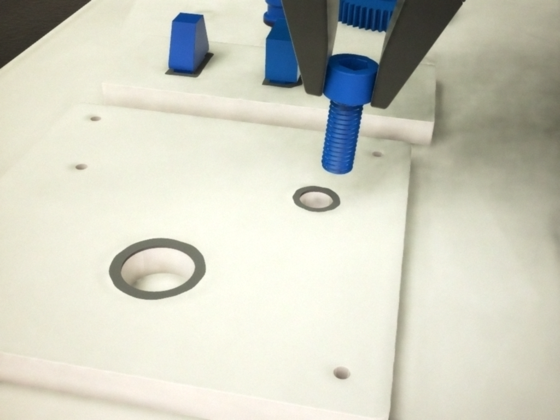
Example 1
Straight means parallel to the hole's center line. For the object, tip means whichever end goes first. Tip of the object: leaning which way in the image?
Left
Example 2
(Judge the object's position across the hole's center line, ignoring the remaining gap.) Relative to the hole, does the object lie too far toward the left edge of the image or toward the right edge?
It lies too far toward the right edge.
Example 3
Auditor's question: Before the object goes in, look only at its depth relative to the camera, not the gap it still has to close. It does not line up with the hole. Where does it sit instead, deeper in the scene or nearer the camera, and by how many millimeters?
Nearer the camera, 3.8 mm
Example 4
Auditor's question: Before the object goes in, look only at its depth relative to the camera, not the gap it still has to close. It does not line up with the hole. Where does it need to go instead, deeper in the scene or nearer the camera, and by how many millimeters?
Deeper in the scene, 3.8 mm
